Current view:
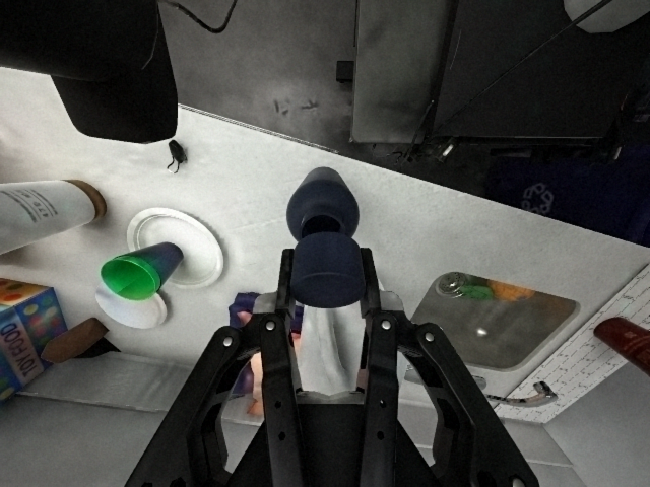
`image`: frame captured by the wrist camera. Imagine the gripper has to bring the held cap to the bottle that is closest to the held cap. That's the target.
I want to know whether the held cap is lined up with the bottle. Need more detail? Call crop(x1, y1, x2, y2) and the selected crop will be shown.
crop(240, 170, 380, 310)
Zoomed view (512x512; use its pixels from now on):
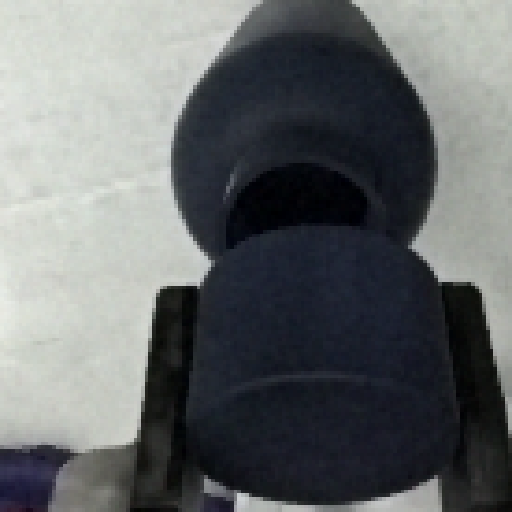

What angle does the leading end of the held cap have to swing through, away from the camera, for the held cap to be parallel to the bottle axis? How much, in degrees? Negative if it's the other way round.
25

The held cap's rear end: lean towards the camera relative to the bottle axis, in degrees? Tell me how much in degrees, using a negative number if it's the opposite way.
-25
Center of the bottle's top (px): (302, 237)
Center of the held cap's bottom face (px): (320, 303)
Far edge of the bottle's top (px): (302, 313)
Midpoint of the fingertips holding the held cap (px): (319, 301)
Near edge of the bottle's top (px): (301, 152)
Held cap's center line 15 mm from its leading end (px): (320, 377)
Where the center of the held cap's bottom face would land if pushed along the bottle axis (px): (318, 239)
